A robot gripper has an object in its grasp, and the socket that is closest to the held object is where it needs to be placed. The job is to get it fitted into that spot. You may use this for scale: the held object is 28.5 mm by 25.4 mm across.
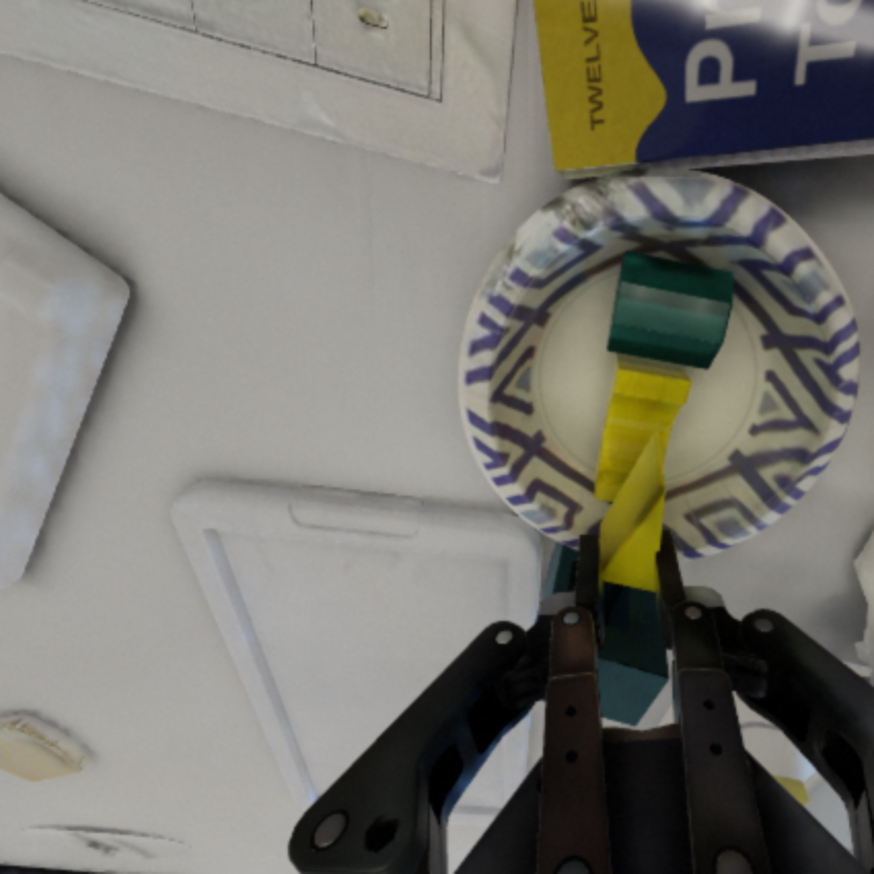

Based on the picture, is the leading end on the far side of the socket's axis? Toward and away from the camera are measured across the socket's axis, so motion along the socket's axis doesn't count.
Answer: Yes
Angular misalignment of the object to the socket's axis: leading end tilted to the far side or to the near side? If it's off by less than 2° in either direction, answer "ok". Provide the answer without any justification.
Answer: Far side
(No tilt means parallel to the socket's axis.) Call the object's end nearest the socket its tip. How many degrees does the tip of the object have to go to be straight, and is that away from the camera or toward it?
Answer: 15°, toward the camera
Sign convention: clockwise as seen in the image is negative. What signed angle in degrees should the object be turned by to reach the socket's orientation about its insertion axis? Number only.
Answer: -7
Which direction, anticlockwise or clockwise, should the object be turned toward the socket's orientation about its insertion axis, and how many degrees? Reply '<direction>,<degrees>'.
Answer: clockwise,7
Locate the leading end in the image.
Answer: [626, 556]
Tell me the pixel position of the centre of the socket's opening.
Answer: [599, 594]
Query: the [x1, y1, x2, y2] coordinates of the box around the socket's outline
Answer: [563, 560, 629, 632]
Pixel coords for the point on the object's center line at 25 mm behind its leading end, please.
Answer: [650, 523]
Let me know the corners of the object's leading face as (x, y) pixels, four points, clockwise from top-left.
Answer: [599, 523], [651, 536], [655, 592], [597, 580]
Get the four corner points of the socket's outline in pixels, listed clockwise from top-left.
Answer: [572, 560], [628, 578], [629, 632], [563, 612]
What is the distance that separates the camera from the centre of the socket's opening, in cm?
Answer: 18.3 cm
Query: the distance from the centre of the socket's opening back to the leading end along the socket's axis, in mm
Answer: 18.3
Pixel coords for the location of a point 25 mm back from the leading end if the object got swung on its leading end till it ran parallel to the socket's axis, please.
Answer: [649, 511]
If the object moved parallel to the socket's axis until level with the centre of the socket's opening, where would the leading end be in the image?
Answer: [610, 586]
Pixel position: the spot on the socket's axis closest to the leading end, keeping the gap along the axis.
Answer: [614, 563]
